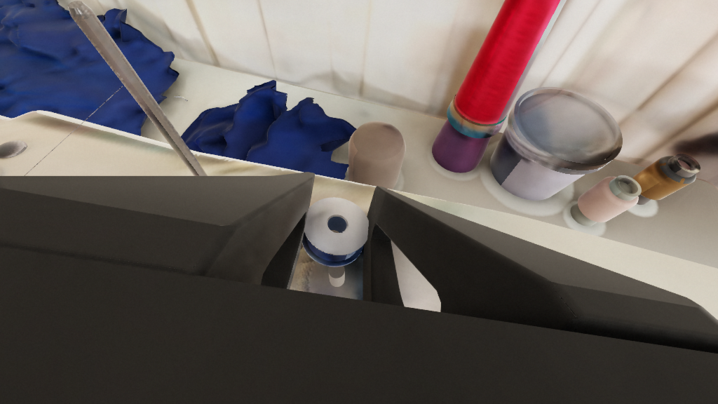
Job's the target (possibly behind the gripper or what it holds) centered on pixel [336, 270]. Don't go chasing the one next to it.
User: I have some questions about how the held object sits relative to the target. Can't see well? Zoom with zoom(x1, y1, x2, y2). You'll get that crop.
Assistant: zoom(270, 180, 390, 300)
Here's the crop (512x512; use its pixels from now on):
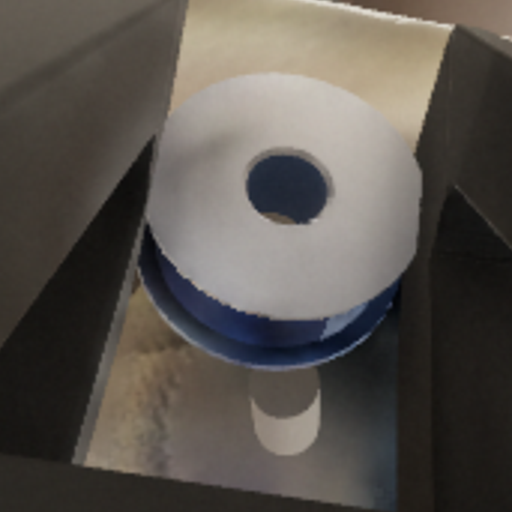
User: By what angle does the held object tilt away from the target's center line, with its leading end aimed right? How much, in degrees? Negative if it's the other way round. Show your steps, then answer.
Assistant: Leading end at [270, 245]
10 mm back along its center line: [290, 177]
If it were straight, that would be at [265, 192]
The difference has a component of 26.2 px right
At about 13.91 px/mm, that's 26.2 / 13.91 = 1.9 mm
Its top leans asin(1.9 / 10) = 11° that way, so its leading end points left
Answer: -11
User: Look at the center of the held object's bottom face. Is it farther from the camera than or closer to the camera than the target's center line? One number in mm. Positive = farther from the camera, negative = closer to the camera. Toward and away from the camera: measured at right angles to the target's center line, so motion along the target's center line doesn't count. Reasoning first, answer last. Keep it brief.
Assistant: Leading end at [270, 245], target at [283, 383]
Gap along the axis ≈ 5.7 mm
Pushed straight on, it lands at [272, 272]
Its miss has a component of 111.7 px farther from the camera
Scale that way ≈ 11.92 px/mm
Offset = 111.7 / 11.92 = 9.4 mm
Answer: +9.4
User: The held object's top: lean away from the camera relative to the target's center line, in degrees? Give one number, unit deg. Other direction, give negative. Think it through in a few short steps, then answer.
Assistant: Leading end at [270, 245]
10 mm back along its center line: [290, 177]
If it were straight, that would be at [265, 192]
The difference has a component of 14.8 px farther from the camera
At about 12.61 px/mm, that's 14.8 / 12.61 = 1.2 mm
Its top leans asin(1.2 / 10) = 7° that way, so its leading end points closer to the camera
Answer: +7
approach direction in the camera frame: [-0.04, 0.48, 0.87]
